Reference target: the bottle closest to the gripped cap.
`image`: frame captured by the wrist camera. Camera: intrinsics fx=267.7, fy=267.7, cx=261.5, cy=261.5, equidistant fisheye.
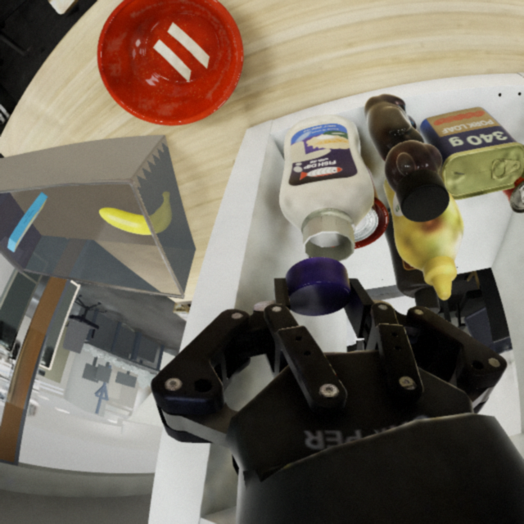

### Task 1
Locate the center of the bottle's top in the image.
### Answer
(328, 248)
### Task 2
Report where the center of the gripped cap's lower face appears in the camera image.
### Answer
(315, 277)
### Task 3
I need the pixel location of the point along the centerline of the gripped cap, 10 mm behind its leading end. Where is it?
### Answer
(317, 290)
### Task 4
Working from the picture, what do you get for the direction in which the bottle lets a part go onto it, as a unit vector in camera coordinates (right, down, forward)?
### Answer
[0.11, -0.83, 0.55]
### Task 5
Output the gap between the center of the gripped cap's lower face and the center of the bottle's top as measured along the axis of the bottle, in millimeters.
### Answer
22.5 mm
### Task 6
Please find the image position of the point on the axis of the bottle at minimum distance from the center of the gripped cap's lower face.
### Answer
(329, 277)
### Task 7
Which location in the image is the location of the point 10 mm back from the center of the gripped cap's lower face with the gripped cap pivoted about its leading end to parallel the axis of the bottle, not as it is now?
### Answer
(315, 291)
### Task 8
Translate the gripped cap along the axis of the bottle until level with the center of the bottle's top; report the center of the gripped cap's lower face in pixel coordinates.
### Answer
(315, 248)
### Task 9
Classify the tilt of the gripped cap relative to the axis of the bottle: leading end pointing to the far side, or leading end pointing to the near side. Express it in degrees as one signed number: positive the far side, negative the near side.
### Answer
3
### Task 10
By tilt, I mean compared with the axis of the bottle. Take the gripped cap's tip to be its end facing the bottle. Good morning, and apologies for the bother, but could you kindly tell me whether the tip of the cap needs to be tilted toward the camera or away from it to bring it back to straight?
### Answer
Toward
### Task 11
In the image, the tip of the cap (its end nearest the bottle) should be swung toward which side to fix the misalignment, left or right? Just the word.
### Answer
right
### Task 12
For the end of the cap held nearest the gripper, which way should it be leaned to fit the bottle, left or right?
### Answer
left
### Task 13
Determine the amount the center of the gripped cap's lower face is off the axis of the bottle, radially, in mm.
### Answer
8.8 mm
